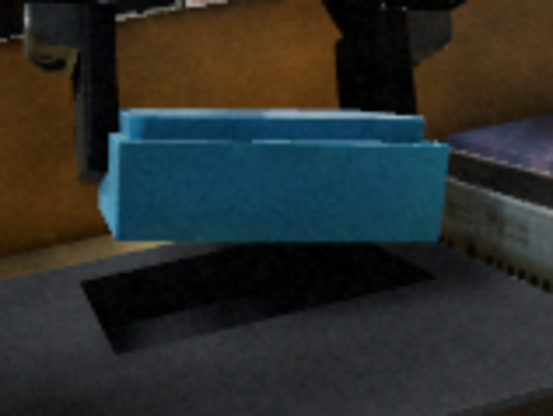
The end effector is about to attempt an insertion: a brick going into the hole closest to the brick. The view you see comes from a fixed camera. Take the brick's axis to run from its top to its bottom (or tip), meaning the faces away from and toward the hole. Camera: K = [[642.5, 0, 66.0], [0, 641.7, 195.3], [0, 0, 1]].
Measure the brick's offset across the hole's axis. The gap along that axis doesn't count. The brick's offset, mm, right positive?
3 mm
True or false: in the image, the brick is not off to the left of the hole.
True
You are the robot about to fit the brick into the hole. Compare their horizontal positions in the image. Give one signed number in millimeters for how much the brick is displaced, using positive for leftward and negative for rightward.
-3 mm
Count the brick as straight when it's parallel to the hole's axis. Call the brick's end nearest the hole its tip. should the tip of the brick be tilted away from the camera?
yes
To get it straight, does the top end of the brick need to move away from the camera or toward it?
Toward
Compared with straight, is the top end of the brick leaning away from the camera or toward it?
Away
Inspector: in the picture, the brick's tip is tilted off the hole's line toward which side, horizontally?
Left
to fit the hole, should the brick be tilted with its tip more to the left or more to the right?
right
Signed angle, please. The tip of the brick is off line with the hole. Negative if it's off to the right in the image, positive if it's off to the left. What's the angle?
8°
